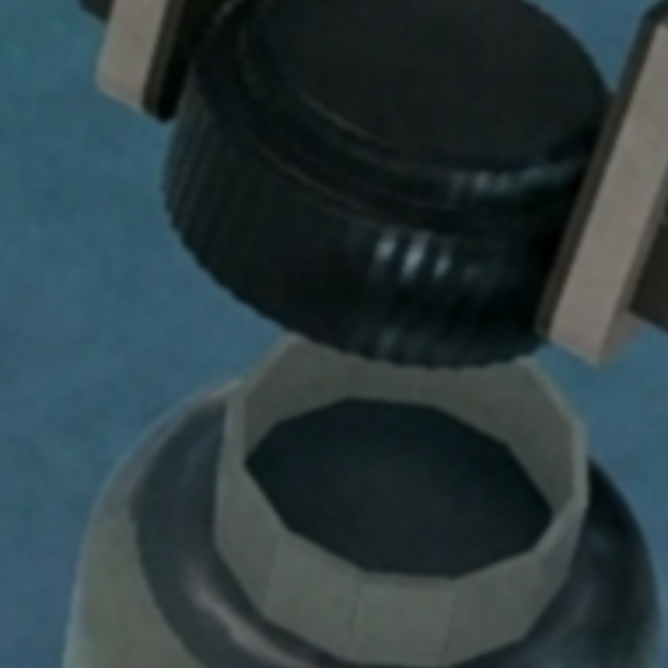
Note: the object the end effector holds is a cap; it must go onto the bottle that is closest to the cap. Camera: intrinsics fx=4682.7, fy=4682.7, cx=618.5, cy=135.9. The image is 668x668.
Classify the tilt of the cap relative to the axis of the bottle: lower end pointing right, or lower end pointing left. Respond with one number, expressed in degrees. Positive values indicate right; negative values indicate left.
-4
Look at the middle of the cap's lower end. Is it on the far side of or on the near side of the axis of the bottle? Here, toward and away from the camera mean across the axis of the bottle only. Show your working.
Lower end at (378, 228), bottle at (408, 445)
Gap along the axis ≈ 27.4 mm
Pushed straight on, it lands at (337, 420)
Its miss has a component of 9.3 px to the far side
Scale that way ≈ 7.81 px/mm
Offset = 9.3 / 7.81 = 1.2 mm
Final answer: far side
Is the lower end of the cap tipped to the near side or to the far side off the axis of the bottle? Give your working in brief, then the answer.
If it were straight, the cap would be seen about 44° from end-on
It's seen about 55° from end-on
Its top leans 55 - 44 = 11° to the far side, so its lower end points to the near side
Final answer: near side
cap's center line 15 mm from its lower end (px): (418, 99)
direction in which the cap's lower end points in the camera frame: [-0.27, 0.79, 0.55]
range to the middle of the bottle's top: 45.4 cm
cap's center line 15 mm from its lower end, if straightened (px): (402, 116)
